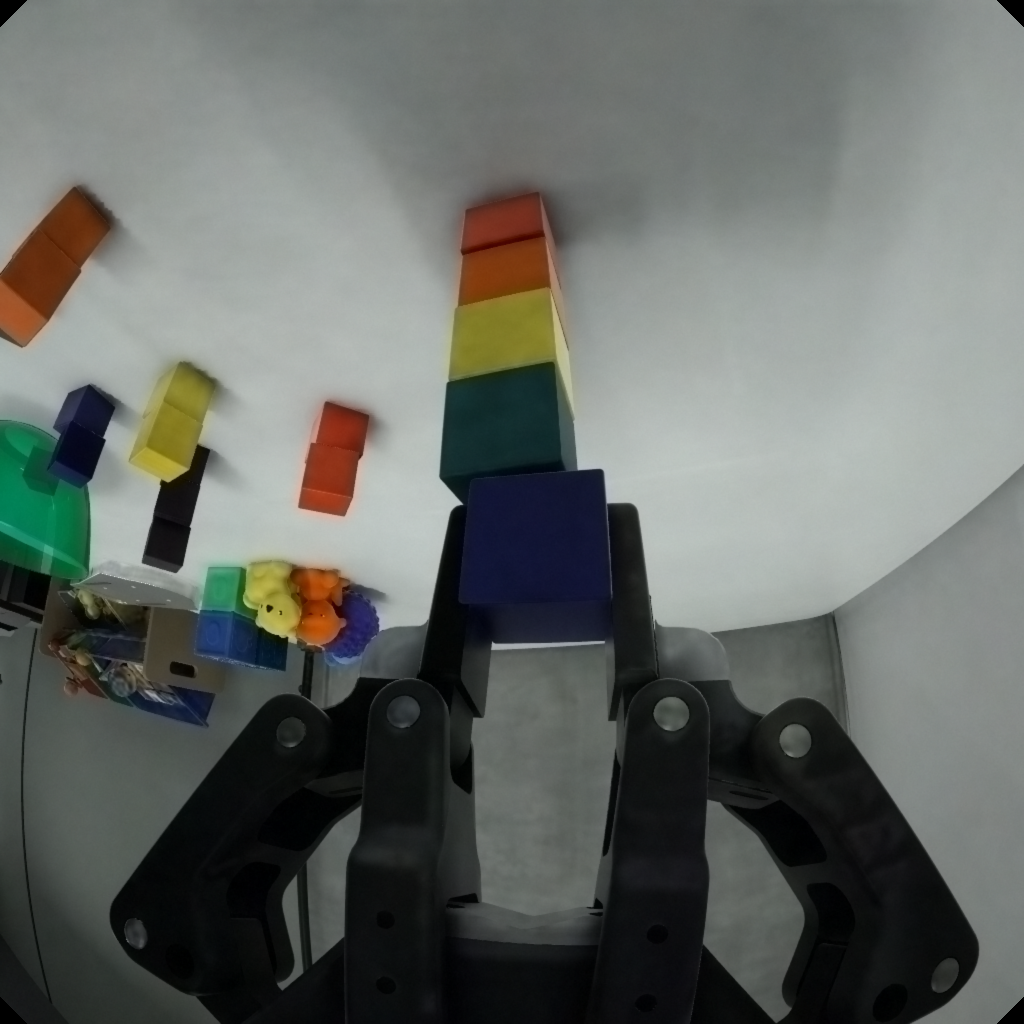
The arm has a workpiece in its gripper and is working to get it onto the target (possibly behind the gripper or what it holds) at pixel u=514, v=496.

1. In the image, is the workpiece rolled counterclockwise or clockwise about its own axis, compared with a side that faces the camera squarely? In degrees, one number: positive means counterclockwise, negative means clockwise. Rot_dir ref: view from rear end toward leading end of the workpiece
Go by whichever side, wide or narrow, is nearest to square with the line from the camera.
8.6
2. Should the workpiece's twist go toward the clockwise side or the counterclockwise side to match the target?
counterclockwise
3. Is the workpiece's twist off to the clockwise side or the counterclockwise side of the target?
clockwise
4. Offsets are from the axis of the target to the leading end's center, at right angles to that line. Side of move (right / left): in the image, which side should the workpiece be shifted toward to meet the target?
Left
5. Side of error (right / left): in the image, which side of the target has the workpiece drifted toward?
Right
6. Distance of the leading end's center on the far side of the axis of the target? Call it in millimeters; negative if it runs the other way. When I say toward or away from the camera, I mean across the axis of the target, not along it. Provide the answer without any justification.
-3
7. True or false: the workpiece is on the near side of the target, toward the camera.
True
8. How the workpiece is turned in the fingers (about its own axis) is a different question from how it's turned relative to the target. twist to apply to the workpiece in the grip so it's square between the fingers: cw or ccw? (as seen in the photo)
cw
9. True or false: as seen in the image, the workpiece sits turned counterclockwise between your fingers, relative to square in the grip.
True
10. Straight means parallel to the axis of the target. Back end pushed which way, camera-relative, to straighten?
Away from the camera.
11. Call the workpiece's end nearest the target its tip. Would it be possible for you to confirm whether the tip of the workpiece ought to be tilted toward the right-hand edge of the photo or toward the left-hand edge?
It ought to be tilted toward the left-hand edge.
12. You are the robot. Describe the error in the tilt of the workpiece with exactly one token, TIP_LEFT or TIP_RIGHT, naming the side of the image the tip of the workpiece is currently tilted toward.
TIP_RIGHT
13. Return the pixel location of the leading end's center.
[545, 507]
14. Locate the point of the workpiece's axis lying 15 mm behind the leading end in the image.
[544, 573]
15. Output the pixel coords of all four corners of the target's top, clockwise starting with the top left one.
[436, 478], [561, 459], [581, 512], [478, 525]
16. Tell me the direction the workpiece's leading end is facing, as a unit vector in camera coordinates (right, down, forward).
[0.04, -0.85, 0.52]
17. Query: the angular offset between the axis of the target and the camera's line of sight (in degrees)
64.0 degrees
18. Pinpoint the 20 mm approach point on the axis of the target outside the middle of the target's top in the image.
[515, 586]
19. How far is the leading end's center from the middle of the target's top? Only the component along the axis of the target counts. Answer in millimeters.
4 mm
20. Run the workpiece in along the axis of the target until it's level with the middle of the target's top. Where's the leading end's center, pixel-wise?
[544, 489]
